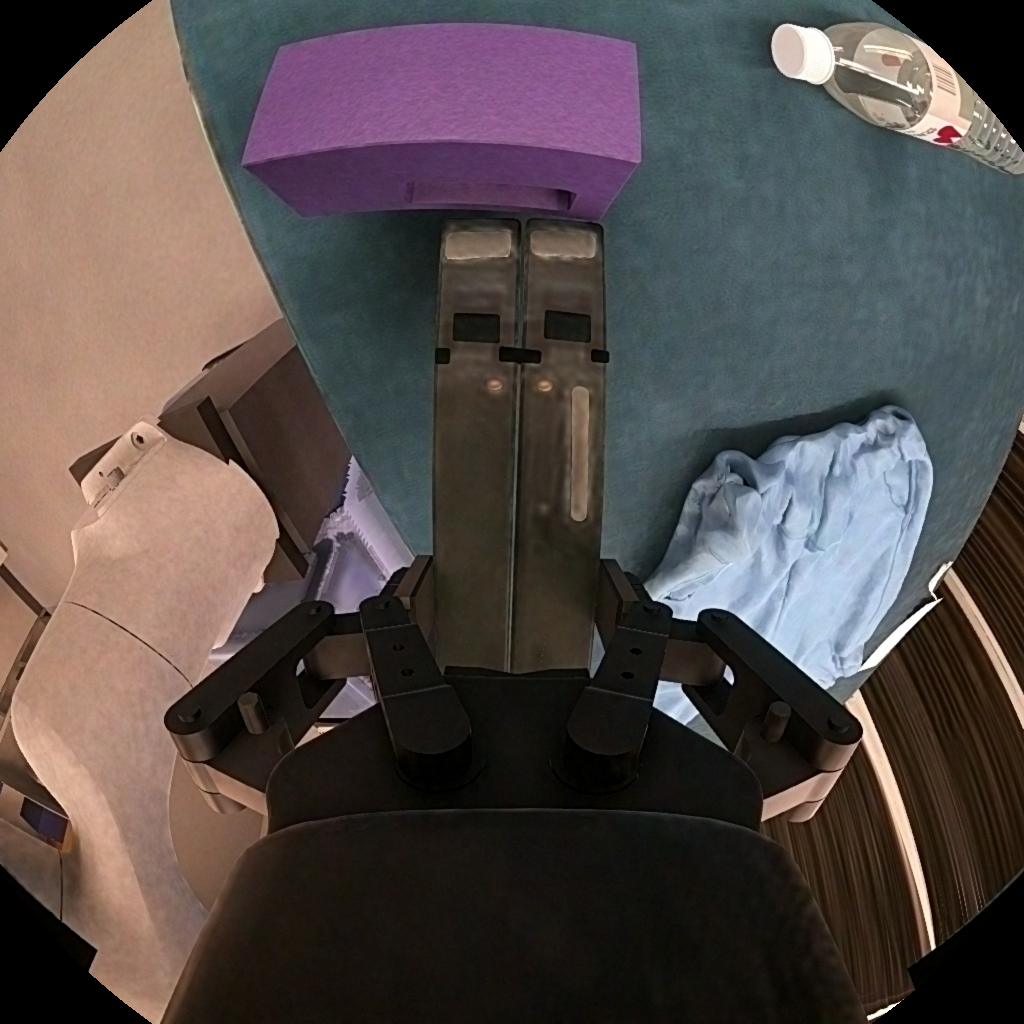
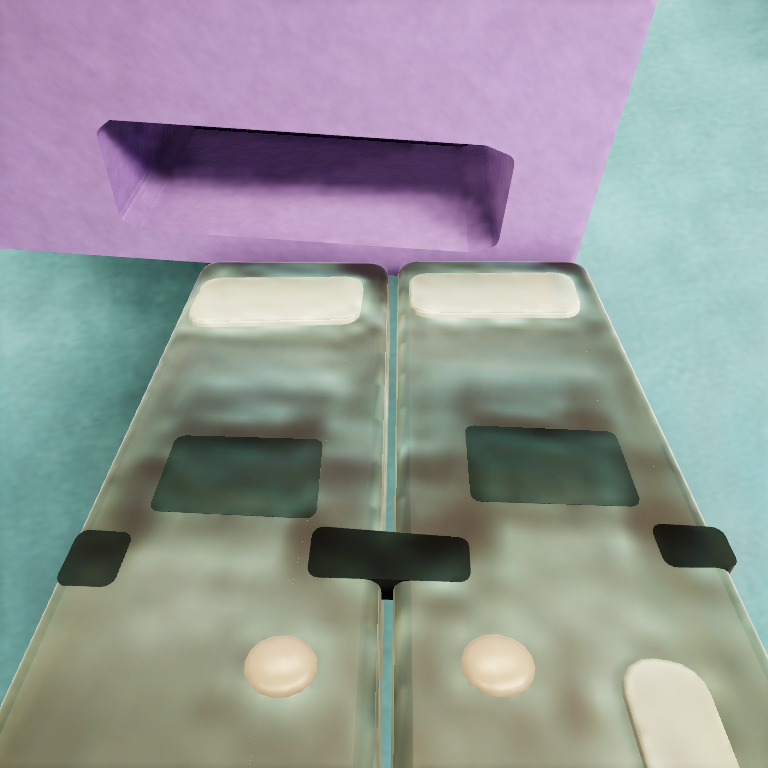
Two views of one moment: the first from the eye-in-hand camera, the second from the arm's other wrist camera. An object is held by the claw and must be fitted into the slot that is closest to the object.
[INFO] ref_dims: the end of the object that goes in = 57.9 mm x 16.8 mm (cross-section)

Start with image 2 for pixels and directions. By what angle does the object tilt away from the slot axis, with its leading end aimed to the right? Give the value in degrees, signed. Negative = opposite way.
-1
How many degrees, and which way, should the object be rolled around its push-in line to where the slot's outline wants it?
4° clockwise.
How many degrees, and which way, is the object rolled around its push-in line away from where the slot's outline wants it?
4° counterclockwise.
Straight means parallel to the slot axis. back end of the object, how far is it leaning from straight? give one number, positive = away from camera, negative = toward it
-7°
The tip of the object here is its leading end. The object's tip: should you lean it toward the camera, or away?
toward
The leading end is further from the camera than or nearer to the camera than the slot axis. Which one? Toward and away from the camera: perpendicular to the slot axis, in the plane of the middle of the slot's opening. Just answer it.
further
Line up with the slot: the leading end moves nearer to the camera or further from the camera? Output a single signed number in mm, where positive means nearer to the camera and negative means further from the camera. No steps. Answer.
13.3
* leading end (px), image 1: (523, 225)
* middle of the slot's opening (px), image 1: (487, 194)
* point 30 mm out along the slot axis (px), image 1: (480, 273)
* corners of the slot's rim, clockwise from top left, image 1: (396, 183), (578, 191), (568, 211), (405, 203)
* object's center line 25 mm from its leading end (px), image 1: (521, 284)
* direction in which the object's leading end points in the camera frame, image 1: [0.03, -0.99, -0.15]
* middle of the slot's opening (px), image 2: (307, 190)
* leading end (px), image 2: (392, 299)
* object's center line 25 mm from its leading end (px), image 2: (390, 403)
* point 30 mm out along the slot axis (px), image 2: (271, 325)
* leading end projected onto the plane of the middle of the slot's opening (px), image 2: (394, 279)
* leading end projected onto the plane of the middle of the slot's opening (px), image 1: (523, 213)
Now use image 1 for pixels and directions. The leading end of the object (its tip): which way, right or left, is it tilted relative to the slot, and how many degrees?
Left, 2°
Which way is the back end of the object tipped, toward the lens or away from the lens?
Toward the lens
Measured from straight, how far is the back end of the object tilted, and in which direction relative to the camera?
7°, toward the camera
